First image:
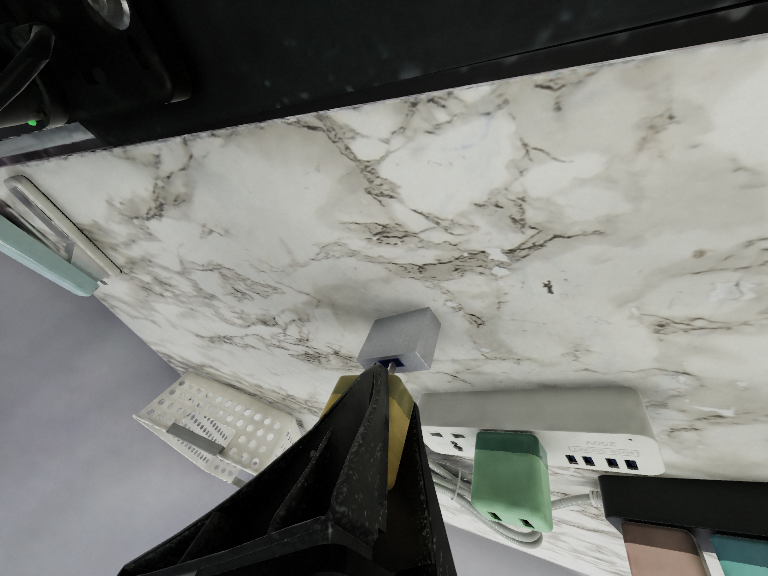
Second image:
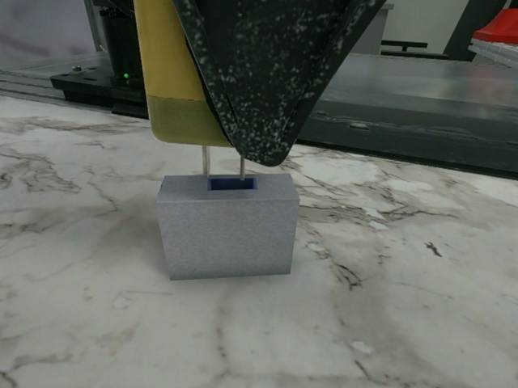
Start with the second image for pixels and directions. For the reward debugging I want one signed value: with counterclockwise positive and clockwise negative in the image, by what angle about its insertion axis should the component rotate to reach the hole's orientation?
8°
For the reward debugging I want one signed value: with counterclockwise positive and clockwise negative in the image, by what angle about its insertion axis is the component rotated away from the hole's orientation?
-8°
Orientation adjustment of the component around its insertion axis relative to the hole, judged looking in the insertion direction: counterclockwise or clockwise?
counterclockwise
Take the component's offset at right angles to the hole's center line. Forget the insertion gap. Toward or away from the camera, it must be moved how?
Toward the camera
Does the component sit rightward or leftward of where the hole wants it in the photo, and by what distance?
Leftward, 2.6 mm
